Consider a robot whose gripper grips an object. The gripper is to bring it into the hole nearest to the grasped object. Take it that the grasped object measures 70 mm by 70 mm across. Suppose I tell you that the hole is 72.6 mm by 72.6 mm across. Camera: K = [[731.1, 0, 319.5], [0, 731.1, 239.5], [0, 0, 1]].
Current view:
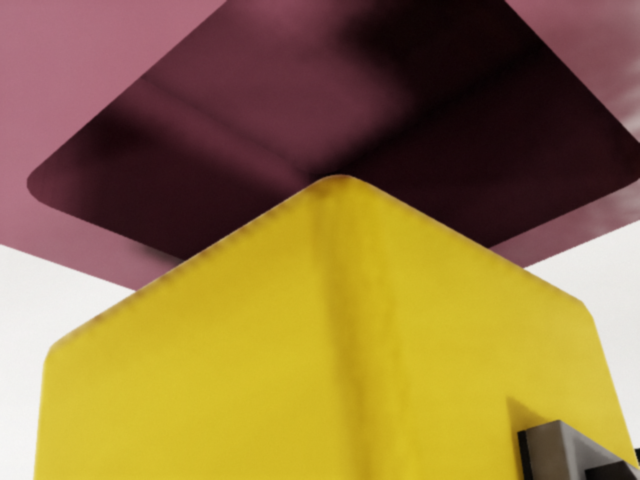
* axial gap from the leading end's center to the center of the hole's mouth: 12 mm
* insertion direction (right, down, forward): [-0.06, -0.86, 0.51]
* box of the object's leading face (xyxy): [50, 157, 578, 395]
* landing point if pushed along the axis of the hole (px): [318, 253]

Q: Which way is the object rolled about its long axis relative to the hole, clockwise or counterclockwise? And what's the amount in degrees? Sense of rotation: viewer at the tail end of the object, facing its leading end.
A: 0 deg

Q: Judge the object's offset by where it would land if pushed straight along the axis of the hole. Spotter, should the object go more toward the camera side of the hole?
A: Yes

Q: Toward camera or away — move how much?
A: 22 mm toward the camera.
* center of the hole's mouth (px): [345, 180]
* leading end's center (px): [322, 314]

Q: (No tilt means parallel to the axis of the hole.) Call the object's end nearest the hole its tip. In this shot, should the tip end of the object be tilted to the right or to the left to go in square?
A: It should be tilted to the right.
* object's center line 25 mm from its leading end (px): [338, 459]

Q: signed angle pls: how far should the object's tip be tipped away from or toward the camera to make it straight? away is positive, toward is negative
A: +2°

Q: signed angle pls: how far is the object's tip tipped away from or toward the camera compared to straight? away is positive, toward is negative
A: -2°
